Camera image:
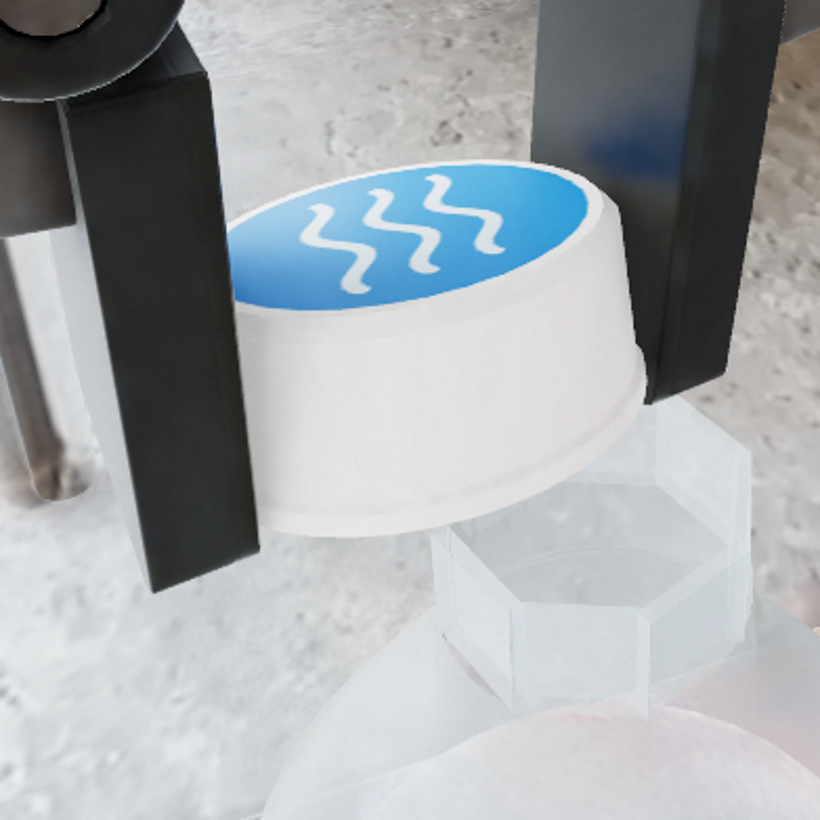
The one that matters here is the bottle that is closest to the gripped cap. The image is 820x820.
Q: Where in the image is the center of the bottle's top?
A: [597, 491]
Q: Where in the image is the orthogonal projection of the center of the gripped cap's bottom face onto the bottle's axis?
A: [597, 380]
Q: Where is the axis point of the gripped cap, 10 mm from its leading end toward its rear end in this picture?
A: [410, 279]
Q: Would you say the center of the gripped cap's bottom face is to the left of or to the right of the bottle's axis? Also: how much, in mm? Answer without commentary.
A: 12.3 mm left
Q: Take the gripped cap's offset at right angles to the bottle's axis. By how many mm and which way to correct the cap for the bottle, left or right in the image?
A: 12.3 mm right
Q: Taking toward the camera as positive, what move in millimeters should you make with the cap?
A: -1.4 mm
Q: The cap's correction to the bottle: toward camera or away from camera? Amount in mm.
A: Away from camera, 1.4 mm.
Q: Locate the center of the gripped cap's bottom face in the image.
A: [430, 406]
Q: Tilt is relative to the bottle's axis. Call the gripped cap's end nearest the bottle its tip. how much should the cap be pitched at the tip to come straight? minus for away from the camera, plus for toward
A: -14.6°
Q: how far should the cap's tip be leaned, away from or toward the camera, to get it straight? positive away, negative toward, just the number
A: +14.6°
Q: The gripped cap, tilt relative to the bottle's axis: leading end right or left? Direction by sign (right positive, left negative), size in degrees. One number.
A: 5.2
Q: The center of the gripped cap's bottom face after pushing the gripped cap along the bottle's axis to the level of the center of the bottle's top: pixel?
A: [438, 519]
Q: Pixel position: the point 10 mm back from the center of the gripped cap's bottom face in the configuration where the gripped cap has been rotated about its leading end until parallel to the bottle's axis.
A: [422, 296]
